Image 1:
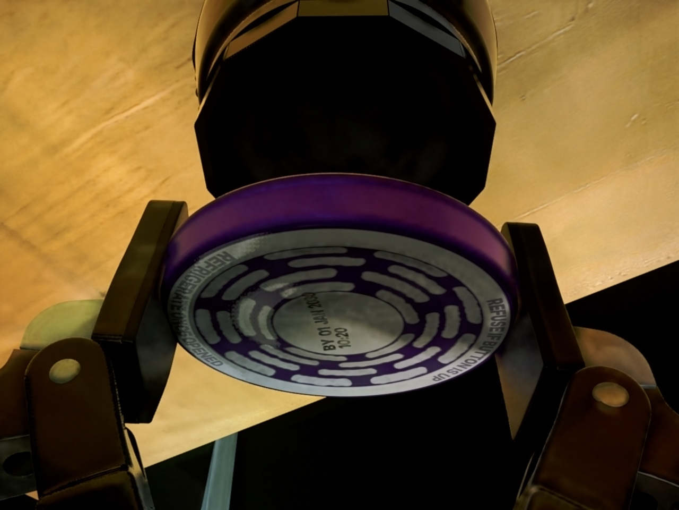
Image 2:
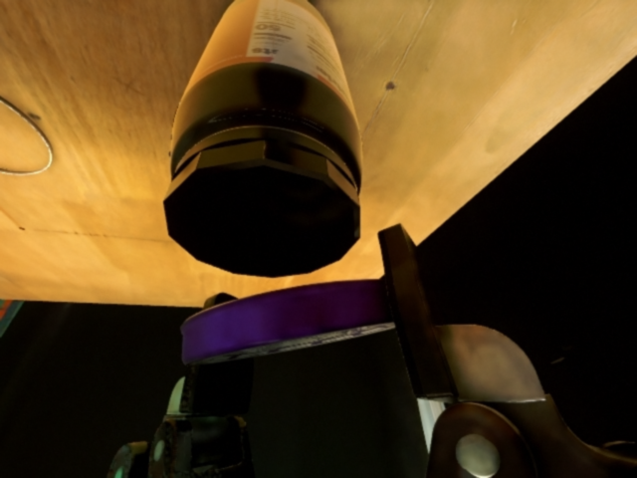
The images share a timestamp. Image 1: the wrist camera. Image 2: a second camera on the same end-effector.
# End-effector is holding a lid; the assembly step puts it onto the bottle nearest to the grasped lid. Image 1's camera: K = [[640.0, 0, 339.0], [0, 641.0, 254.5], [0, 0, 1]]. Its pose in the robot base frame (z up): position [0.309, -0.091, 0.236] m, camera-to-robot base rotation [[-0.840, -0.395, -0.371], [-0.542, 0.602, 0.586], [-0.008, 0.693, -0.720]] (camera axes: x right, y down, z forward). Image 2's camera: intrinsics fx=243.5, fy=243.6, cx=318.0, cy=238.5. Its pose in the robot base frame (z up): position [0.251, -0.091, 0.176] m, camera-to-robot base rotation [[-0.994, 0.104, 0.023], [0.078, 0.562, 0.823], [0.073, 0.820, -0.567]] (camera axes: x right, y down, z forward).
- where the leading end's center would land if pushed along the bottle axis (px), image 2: (299, 256)
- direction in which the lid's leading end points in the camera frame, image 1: [0.02, -0.82, 0.57]
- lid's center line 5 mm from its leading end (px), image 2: (304, 329)
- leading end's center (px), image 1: (339, 287)
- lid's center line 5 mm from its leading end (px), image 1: (338, 310)
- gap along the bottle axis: 20.7 mm
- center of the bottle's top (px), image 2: (269, 236)
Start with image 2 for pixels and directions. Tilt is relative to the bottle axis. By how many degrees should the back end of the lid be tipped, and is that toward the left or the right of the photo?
7°, toward the left.
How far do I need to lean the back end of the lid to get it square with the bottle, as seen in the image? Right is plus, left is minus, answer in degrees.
-7°
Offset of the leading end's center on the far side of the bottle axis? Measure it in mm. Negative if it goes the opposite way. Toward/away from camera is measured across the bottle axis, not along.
+12.1
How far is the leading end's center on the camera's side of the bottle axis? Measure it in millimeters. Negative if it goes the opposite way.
-12.1
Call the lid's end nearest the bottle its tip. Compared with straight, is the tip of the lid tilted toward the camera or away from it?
The tip is tilted 9° toward the camera.
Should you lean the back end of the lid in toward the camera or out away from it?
toward
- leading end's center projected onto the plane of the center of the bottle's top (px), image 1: (339, 218)
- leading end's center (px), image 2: (301, 312)
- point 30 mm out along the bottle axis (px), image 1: (345, 264)
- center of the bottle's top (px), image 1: (345, 158)
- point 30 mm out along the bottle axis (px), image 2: (264, 335)
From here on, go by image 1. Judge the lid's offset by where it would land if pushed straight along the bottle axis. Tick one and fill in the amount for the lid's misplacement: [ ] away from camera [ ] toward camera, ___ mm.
Away from camera, 15.8 mm
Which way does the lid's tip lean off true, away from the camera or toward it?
Toward
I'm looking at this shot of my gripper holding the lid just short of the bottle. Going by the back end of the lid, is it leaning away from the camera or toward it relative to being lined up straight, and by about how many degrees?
Away from the camera, 11°
